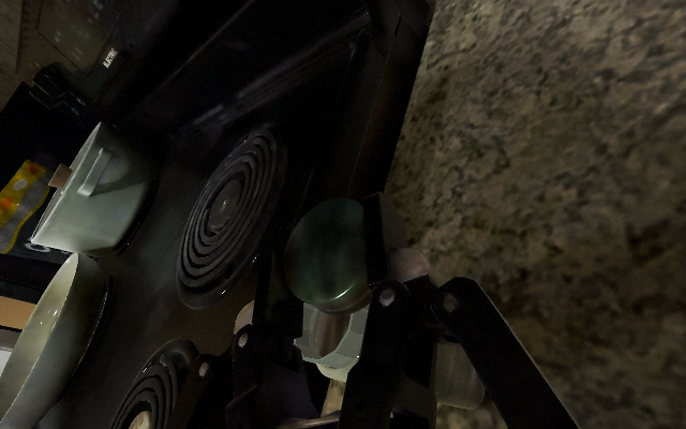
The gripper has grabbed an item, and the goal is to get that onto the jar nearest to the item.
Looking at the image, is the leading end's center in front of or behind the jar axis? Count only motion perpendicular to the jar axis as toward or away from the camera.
In front
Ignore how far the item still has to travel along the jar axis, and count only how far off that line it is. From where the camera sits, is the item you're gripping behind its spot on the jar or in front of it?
In front
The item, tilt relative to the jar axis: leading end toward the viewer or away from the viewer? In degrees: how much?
Away, 11 degrees
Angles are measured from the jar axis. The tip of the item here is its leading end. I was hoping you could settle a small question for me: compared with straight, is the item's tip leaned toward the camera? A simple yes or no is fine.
No
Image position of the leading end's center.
[346, 261]
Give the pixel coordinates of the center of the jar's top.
[321, 316]
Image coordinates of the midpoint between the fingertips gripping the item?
[331, 227]
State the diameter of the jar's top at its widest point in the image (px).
93 px
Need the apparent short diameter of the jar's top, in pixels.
57 px
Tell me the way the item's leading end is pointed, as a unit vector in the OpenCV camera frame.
[0.54, 0.43, 0.72]
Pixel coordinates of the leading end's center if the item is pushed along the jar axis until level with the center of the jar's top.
[356, 266]
